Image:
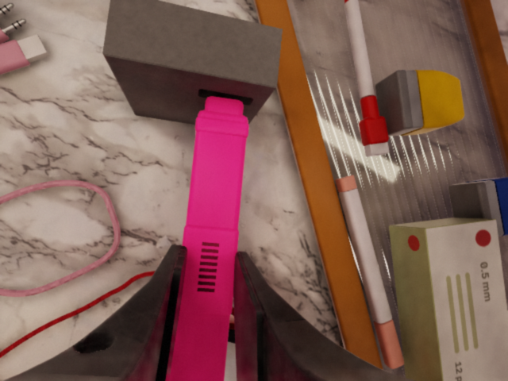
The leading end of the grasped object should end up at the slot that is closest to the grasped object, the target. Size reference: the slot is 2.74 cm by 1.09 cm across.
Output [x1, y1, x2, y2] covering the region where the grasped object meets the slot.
[120, 70, 350, 300]
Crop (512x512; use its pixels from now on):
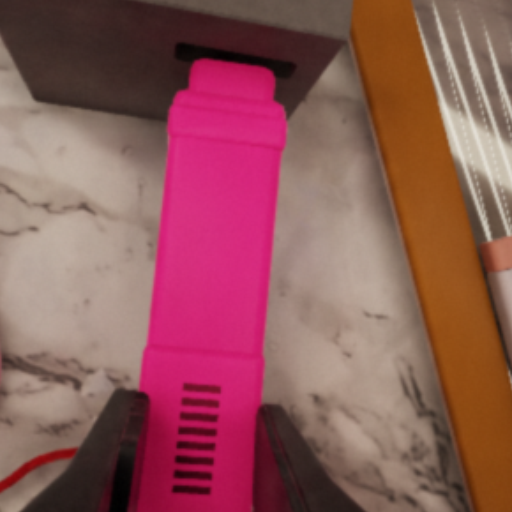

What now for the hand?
Twist the grasped object 4° clockwise, as seen from its back end. Move the grasped object 1.8 mm to the near side. Then slide it straight in.

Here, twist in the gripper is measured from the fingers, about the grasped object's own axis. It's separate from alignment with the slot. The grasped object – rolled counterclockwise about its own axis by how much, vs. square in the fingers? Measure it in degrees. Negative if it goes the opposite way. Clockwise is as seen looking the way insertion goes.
1

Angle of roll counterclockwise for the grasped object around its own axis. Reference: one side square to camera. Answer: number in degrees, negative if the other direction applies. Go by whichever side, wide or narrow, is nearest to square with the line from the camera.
-1

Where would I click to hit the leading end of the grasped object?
x=234, y=64

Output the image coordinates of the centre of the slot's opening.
x=235, y=61

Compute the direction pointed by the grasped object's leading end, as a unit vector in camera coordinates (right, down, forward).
[0.09, -0.99, 0.10]

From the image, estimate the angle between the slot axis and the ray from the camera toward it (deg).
69°

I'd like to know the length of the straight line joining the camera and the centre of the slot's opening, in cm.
16.5 cm

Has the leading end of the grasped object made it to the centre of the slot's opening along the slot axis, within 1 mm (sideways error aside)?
yes

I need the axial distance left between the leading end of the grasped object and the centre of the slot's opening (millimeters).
0.1 mm

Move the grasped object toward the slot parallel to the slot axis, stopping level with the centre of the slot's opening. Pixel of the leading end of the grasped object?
x=234, y=64
